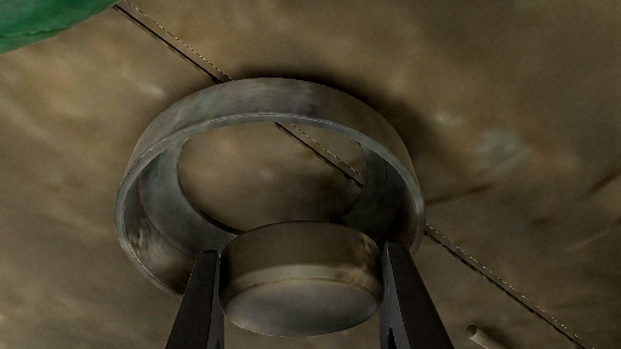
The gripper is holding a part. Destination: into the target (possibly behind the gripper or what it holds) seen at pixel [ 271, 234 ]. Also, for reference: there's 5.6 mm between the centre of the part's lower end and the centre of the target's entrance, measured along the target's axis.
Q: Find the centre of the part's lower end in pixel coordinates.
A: x=300, y=258
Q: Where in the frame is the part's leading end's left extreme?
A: x=220, y=260
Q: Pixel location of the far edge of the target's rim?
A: x=273, y=316
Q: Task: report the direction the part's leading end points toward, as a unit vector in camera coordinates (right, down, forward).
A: [-0.04, -0.83, 0.55]
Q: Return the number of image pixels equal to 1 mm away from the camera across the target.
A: 3.2
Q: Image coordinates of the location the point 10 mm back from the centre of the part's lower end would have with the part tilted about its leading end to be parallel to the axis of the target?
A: x=300, y=300
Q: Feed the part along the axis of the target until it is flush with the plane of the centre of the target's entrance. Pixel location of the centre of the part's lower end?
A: x=299, y=236
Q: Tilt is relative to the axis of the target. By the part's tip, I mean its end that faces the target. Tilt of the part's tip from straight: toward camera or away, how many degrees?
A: Toward, 12°
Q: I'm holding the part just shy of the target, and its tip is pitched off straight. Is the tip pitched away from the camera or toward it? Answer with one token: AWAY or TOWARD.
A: TOWARD
